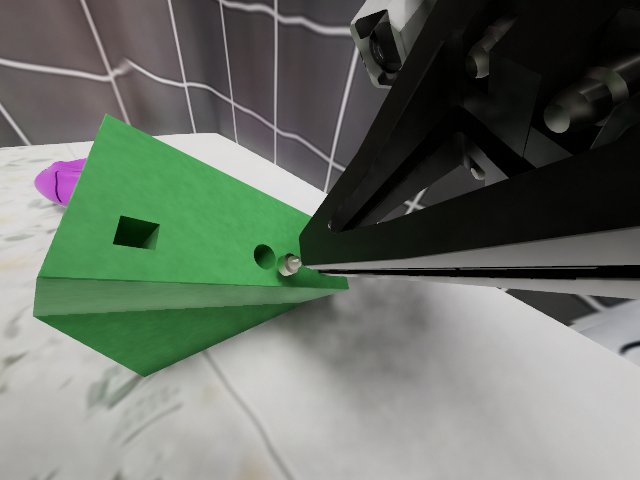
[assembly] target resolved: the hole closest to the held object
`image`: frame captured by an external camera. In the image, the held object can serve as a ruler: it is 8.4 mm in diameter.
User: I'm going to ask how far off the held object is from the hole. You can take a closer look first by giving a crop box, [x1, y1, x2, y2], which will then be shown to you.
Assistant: [220, 210, 320, 310]
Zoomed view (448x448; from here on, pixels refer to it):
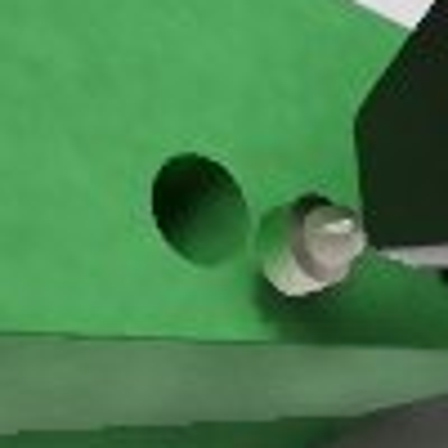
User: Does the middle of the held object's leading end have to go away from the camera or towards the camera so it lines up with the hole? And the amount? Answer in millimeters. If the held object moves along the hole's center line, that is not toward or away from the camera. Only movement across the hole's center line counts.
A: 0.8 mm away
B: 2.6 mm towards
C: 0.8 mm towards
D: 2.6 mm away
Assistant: B
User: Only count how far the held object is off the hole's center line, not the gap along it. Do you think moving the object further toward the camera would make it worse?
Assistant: No
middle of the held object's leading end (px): [290, 249]
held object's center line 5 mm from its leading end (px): [329, 235]
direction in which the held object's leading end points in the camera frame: [-0.79, 0.31, 0.52]
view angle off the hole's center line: 43°
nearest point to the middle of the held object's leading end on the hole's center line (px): [241, 190]
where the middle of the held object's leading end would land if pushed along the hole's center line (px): [251, 265]
